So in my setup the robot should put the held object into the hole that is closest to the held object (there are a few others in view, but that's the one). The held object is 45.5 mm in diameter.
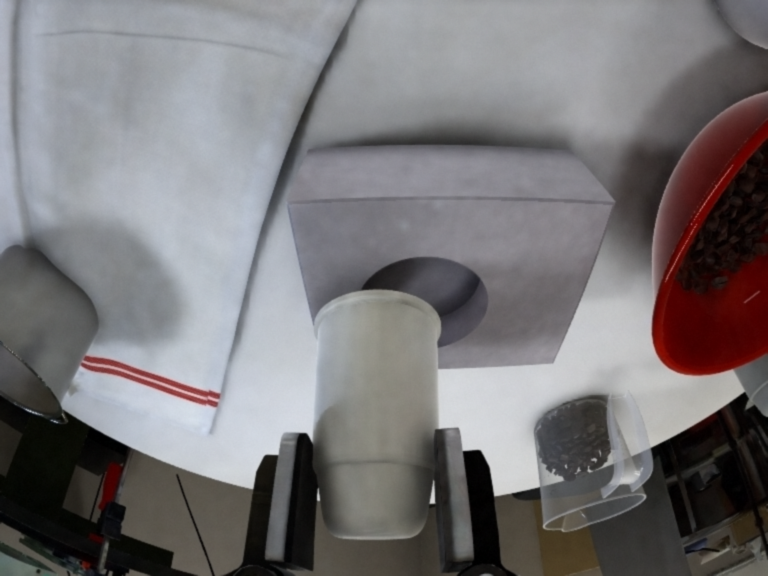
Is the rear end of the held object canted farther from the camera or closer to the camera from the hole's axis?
farther
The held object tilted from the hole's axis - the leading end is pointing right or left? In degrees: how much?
1.0 deg left
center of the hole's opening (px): (422, 308)
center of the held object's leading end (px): (377, 328)
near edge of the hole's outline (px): (424, 256)
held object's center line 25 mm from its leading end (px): (377, 392)
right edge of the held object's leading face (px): (440, 325)
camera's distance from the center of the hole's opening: 14.9 cm
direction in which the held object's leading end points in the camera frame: [-0.01, -0.78, 0.63]
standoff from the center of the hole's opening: 9 mm
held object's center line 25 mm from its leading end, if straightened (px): (375, 386)
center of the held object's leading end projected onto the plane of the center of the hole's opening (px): (378, 310)
